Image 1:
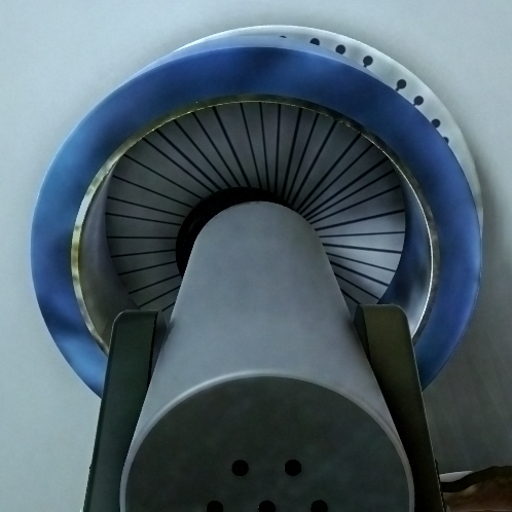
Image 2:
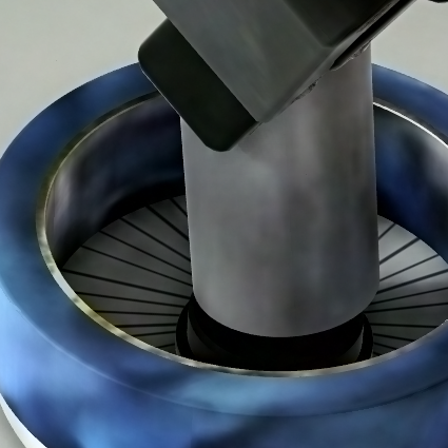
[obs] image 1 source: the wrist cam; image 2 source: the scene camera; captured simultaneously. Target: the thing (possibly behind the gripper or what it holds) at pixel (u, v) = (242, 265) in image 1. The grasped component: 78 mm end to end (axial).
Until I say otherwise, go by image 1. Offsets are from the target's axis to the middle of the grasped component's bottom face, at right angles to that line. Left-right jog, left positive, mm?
3.6 mm
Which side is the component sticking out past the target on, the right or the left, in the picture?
right
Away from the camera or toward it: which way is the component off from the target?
toward
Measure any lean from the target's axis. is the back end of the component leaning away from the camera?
no
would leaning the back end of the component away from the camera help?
yes
